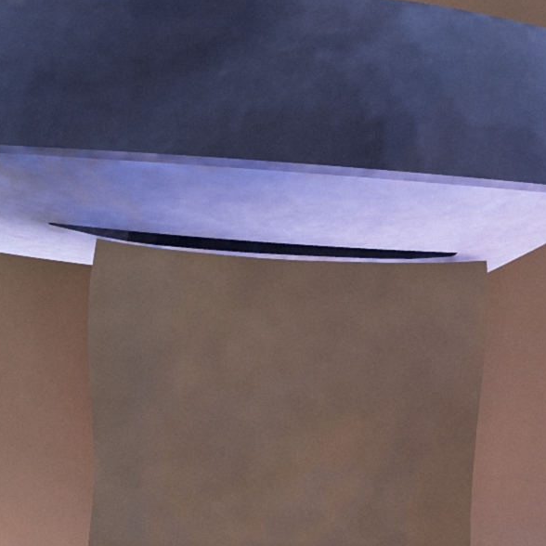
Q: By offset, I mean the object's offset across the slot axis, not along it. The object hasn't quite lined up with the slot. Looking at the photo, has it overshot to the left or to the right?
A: It has overshot to the right.

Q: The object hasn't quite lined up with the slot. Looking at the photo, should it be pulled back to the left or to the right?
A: It should be pulled back to the left.

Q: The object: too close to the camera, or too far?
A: Too far

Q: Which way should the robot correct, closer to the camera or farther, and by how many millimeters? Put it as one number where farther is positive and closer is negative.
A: -0.9 mm

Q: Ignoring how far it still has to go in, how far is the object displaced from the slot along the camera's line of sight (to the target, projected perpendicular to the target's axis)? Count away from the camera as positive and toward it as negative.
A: +0.9 mm
